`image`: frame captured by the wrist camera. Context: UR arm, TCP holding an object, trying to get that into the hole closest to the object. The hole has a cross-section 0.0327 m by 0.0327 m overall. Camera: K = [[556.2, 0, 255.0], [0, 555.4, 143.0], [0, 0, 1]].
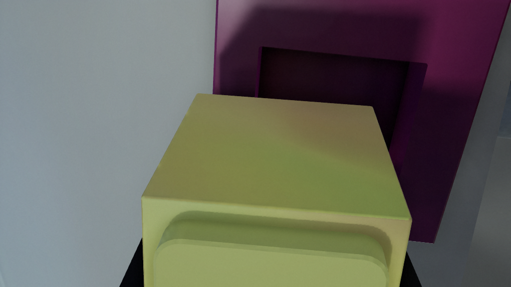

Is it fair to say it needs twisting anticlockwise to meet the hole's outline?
No
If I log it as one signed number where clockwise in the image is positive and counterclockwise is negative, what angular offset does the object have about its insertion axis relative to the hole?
-2°
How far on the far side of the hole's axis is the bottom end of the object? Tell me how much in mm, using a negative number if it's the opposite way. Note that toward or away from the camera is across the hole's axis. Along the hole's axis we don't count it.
3
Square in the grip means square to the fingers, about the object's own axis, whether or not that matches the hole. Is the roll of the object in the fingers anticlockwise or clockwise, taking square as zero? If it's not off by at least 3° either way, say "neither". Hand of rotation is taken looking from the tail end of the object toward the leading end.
clockwise
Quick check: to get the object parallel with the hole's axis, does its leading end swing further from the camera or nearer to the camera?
nearer
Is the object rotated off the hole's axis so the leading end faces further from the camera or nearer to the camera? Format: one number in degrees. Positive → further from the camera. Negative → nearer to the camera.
7
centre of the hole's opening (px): (330, 128)
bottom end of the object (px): (277, 177)
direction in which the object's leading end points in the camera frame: [0.07, -0.40, 0.91]
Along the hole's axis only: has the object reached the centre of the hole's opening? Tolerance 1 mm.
no
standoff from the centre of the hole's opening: 15 mm
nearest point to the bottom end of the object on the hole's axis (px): (333, 166)
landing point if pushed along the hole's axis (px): (281, 138)
